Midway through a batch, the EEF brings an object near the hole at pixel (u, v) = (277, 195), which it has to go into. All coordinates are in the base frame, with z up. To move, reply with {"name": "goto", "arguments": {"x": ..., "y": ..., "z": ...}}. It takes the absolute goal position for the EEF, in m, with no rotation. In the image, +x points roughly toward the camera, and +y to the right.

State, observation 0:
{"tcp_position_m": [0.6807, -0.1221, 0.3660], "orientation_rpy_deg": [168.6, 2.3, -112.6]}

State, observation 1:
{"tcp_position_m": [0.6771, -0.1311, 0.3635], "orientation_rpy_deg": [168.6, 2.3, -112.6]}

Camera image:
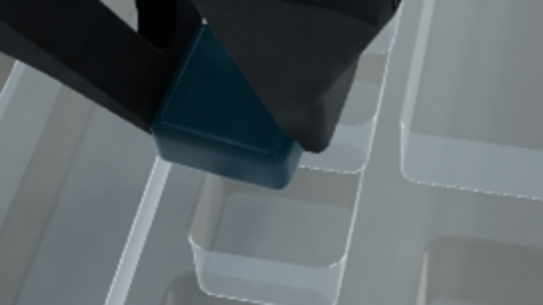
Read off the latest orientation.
[168.6, 2.3, -112.6]
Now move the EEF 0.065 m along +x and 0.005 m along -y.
{"name": "goto", "arguments": {"x": 0.7421, "y": -0.1361, "z": 0.3635}}
